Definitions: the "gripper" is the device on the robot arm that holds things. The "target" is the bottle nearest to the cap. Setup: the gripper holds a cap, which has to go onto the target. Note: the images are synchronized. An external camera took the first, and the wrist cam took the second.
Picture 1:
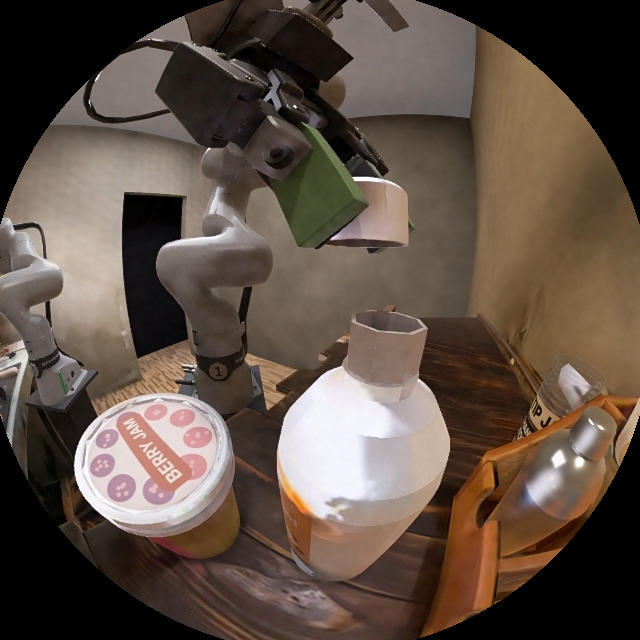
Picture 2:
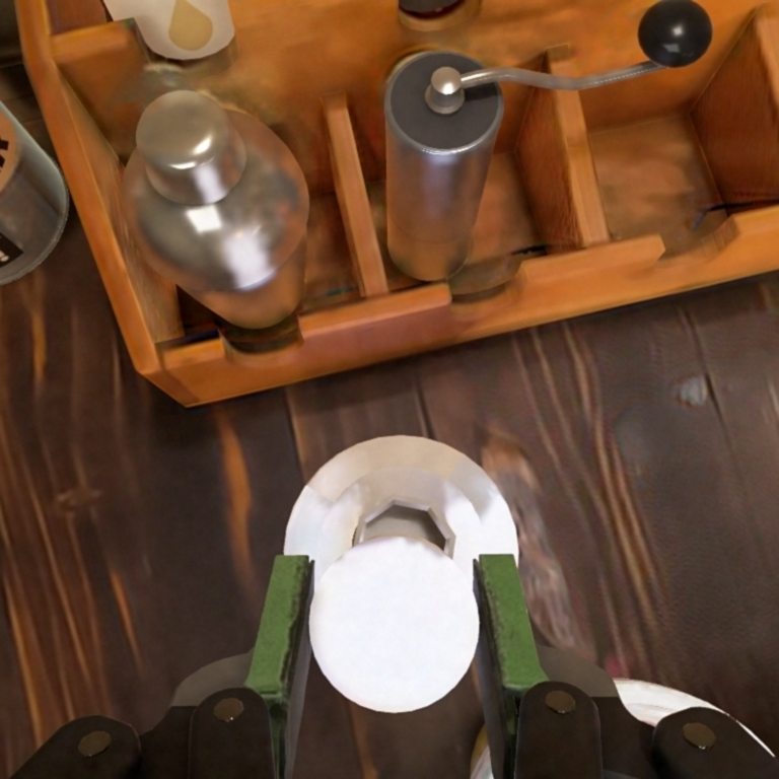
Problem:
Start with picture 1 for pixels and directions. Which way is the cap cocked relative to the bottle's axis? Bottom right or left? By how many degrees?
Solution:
right, 3.3°
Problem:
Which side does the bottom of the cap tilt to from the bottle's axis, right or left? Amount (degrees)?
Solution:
right, 3.3°
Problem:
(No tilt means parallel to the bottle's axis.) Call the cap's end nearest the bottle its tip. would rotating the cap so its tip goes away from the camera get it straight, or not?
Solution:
yes
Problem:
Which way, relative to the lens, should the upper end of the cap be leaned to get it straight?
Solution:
Toward the lens
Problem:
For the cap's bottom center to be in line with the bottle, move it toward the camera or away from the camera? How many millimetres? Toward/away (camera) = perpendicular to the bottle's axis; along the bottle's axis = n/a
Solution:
toward, 8 mm
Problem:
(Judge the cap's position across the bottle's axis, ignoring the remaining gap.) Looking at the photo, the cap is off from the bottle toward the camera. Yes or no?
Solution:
No
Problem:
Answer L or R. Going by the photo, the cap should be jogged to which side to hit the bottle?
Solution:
R
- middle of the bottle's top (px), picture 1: (388, 320)
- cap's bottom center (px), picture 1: (362, 244)
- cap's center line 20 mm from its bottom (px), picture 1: (362, 192)
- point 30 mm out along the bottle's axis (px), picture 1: (397, 231)
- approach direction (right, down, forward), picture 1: [-0.05, 0.95, 0.30]
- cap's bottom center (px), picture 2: (395, 609)
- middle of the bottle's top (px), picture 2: (403, 546)
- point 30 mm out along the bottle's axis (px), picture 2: (405, 543)
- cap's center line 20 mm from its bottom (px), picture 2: (393, 623)
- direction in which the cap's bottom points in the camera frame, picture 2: [0.03, 0.16, 0.99]
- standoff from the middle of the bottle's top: 25 mm
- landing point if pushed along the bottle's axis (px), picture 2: (395, 603)
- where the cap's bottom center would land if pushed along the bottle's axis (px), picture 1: (357, 310)
